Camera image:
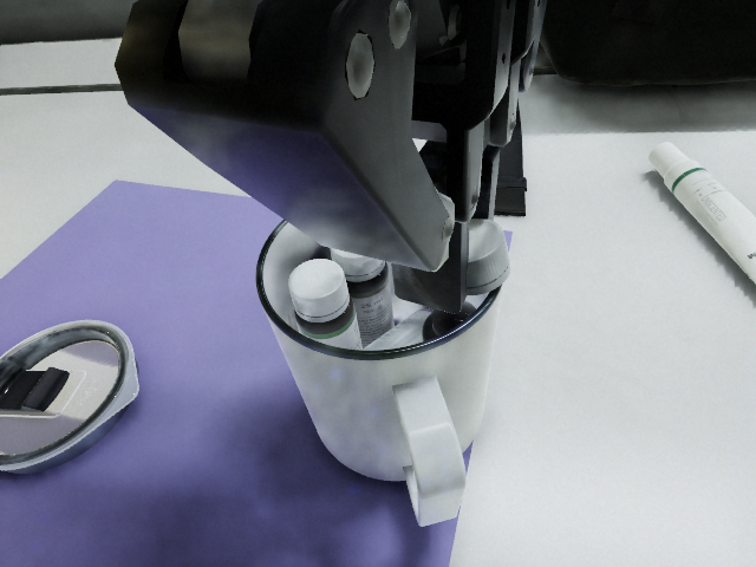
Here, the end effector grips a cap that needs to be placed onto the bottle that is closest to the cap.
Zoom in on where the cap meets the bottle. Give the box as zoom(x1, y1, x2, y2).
zoom(410, 220, 550, 360)
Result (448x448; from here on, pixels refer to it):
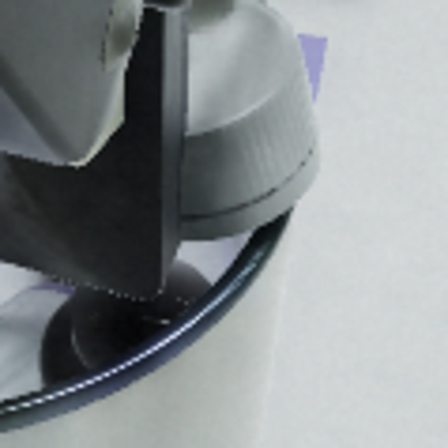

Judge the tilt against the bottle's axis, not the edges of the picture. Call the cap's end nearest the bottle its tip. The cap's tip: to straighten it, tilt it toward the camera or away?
Away, by 3°.

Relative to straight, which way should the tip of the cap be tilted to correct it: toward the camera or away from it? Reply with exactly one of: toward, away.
away

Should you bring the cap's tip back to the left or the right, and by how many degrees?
The left, 15°

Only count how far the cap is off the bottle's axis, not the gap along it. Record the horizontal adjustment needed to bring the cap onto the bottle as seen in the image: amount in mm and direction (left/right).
5.9 mm left

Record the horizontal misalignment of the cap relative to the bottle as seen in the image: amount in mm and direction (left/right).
5.9 mm right

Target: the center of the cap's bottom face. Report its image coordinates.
[211, 165]

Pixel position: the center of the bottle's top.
[144, 305]

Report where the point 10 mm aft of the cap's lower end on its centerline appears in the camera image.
[190, 89]

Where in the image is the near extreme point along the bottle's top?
[139, 364]

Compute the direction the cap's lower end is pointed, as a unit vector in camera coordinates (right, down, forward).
[0.33, 0.70, 0.63]

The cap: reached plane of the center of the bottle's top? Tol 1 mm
No

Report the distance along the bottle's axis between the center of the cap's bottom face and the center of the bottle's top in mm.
22.3 mm

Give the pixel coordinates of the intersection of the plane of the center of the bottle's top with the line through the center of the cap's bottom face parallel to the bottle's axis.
[198, 305]

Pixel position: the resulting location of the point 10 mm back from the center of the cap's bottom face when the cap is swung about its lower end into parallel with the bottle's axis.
[217, 91]
